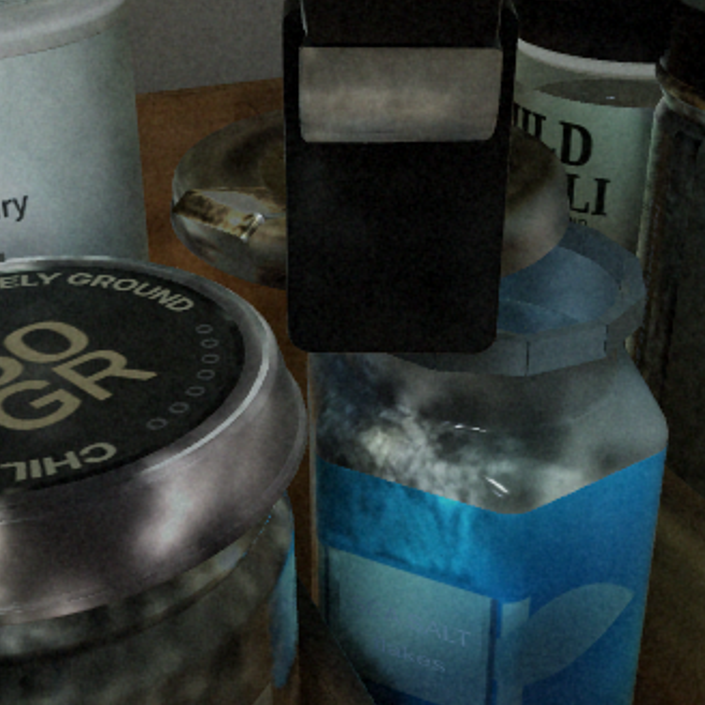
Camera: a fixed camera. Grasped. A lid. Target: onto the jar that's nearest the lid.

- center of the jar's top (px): (486, 265)
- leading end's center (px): (371, 208)
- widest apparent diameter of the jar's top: 316 px
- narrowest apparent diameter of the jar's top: 135 px
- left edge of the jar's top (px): (328, 261)
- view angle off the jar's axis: 65°
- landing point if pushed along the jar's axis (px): (370, 291)

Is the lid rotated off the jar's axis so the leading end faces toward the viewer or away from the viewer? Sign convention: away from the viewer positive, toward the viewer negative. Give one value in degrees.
1

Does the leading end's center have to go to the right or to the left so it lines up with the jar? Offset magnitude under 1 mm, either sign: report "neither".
right

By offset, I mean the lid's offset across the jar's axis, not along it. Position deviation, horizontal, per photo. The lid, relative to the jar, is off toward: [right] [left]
Left

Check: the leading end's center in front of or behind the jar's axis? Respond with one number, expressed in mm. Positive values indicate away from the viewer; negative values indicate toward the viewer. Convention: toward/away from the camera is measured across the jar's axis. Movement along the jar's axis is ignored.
-8.8
